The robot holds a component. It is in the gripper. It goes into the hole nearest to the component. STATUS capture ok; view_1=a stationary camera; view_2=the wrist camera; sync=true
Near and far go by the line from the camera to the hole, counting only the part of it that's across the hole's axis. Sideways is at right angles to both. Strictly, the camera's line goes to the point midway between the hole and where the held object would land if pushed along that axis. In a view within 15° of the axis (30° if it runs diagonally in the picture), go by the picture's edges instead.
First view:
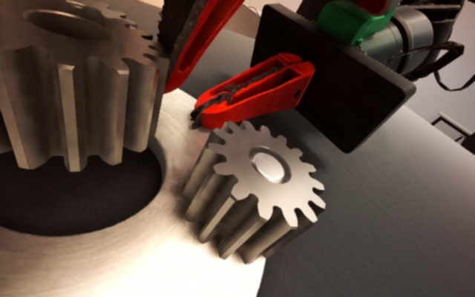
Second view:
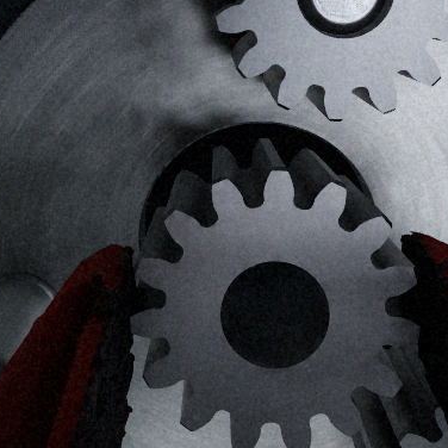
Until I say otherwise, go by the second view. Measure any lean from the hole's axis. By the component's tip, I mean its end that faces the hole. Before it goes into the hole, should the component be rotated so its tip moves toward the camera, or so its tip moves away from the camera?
It should be rotated so its tip moves toward the camera.

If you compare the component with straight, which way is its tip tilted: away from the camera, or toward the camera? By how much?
Away from the camera, 5 degrees

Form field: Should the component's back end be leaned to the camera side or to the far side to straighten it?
The back end should be leaned 5° to the far side.

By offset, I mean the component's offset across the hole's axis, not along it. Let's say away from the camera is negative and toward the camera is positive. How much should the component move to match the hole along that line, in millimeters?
-4.1 mm

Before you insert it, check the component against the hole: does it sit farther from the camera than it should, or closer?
Closer

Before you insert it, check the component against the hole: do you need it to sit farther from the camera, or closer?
Farther
